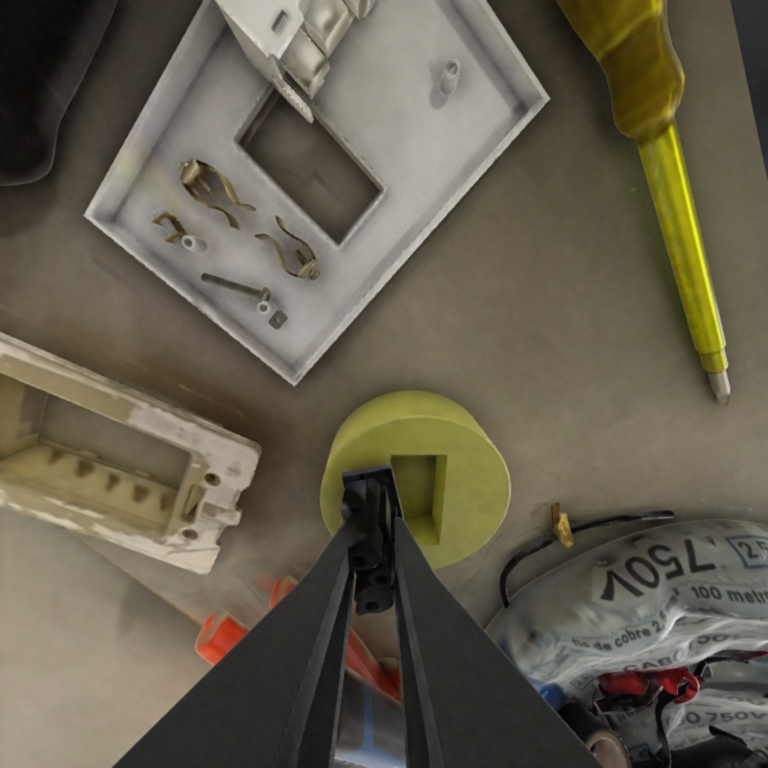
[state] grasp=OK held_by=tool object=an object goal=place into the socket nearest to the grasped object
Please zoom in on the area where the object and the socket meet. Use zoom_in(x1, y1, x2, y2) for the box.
zoom_in(290, 390, 520, 620)
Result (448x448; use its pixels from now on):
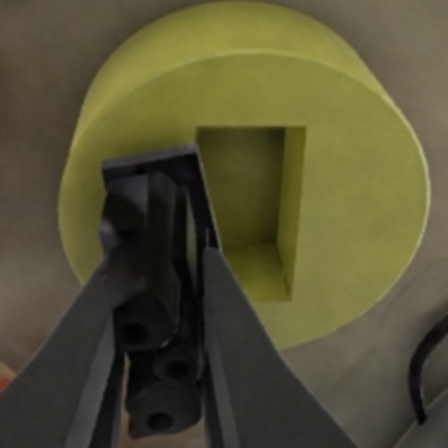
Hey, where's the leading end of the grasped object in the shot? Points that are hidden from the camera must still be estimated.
(170, 234)
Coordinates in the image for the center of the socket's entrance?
(245, 219)
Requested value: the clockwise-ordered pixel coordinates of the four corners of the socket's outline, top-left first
(193, 126), (308, 125), (291, 302), (189, 303)
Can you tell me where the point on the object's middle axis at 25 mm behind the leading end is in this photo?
(171, 356)
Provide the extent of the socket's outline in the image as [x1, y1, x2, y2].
[189, 125, 308, 303]
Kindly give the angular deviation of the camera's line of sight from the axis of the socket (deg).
42°
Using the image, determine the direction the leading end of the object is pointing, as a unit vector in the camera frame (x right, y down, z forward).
[-0.03, -0.33, 0.94]
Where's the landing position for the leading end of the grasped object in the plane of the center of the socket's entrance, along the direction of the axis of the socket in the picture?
(170, 230)
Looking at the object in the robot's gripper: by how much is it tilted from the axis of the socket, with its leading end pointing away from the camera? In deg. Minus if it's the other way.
-1
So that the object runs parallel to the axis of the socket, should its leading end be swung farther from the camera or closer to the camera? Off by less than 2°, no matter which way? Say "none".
none
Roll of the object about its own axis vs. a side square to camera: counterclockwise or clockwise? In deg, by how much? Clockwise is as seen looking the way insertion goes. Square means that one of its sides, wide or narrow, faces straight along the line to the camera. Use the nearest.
Counterclockwise, 11°
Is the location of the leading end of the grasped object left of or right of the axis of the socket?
Left
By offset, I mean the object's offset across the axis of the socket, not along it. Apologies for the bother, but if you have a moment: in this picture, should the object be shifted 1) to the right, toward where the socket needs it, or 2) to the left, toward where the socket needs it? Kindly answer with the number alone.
1
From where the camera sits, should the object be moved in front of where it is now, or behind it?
in front
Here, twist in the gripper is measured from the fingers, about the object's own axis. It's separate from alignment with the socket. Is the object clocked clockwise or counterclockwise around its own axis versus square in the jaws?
Counterclockwise
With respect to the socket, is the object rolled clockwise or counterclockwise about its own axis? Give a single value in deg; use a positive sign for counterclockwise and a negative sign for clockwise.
12
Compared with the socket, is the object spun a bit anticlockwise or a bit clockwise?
anticlockwise
